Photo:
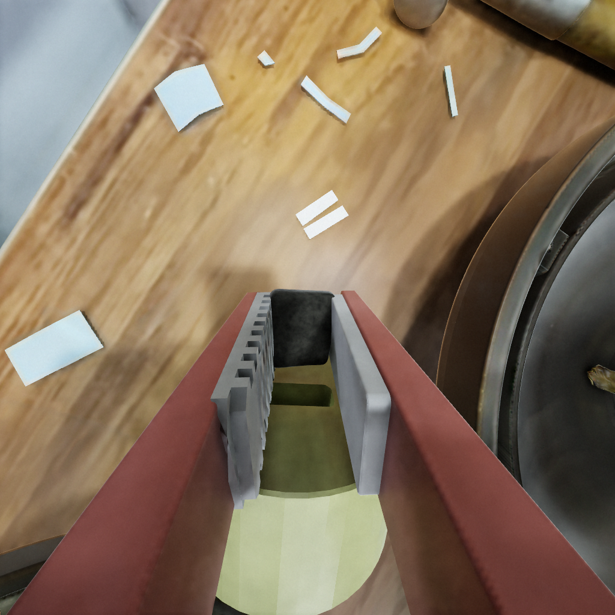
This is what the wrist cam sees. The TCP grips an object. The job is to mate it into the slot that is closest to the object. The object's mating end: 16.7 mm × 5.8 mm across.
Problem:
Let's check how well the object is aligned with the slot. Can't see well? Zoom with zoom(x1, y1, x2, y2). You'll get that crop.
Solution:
zoom(200, 210, 410, 420)
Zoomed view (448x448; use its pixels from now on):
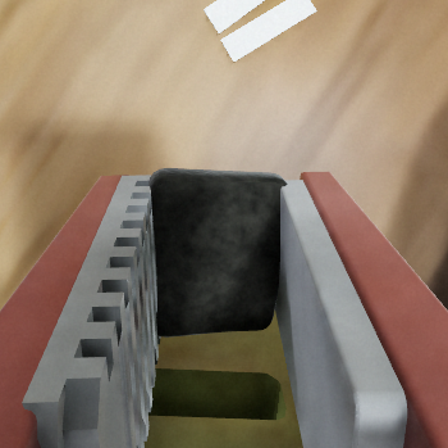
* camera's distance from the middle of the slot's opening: 7.9 cm
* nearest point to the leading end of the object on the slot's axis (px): [206, 335]
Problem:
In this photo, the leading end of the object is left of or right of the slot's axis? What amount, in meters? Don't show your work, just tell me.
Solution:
0.001 m right
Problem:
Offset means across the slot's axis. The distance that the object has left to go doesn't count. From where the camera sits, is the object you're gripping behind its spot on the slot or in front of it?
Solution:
Behind
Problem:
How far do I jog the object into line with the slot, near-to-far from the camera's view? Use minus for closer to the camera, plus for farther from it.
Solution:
-2 mm
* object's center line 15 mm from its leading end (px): [220, 223]
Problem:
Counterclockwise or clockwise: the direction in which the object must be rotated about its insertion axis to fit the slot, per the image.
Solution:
clockwise
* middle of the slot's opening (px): [202, 392]
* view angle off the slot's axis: 57 degrees
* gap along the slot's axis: 0.008 m
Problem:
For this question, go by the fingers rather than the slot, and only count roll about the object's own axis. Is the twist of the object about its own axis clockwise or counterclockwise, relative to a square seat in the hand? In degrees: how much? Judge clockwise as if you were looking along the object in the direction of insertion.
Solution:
9 degrees counterclockwise
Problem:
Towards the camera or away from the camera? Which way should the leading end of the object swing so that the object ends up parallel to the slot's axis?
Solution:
towards
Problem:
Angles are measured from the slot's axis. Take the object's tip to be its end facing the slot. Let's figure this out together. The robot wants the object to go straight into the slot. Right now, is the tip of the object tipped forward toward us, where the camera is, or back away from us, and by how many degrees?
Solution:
Back away from us, 5 degrees.
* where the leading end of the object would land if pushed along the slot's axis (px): [207, 385]
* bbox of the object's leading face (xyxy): [151, 317, 270, 345]
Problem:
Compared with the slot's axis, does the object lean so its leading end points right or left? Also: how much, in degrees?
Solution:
0 degrees
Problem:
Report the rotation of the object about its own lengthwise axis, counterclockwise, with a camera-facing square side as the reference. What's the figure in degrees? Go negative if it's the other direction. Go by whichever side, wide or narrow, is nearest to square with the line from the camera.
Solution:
11
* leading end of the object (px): [212, 330]
